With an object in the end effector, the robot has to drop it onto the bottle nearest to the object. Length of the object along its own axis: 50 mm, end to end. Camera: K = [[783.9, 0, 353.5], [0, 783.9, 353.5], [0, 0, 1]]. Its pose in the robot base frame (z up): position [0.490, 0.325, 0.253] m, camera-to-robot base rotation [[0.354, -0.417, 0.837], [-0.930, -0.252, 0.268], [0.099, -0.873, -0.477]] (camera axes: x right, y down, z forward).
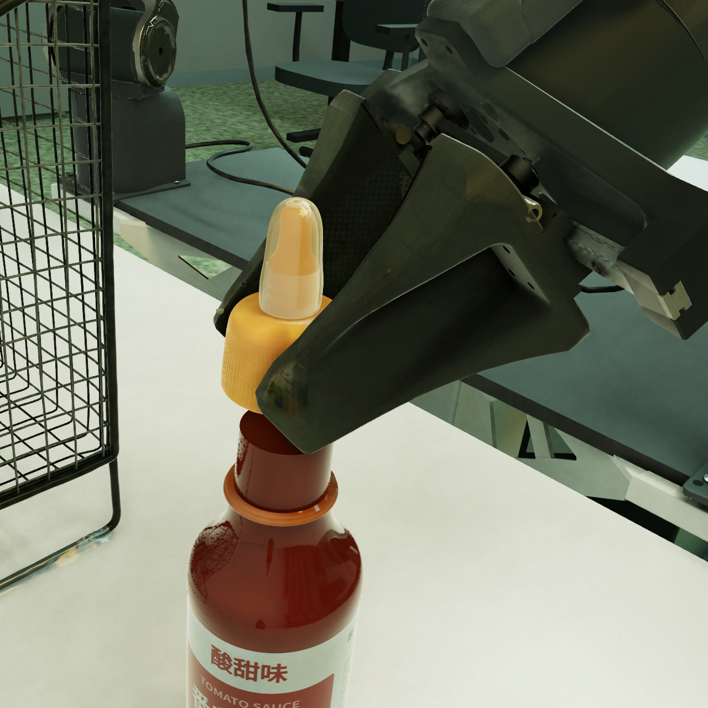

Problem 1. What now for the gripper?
Shift the object 9 mm nearer to the camera. Then guide it straight on.
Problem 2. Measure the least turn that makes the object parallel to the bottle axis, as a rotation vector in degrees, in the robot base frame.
[0, -1, 0]
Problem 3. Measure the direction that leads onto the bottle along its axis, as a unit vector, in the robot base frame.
[0.00, 0.00, -1.00]
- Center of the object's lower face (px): x=283, y=384
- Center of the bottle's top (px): x=287, y=426
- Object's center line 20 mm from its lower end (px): x=289, y=315
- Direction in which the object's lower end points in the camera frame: [-0.11, 0.88, 0.47]
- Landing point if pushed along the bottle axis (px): x=282, y=406
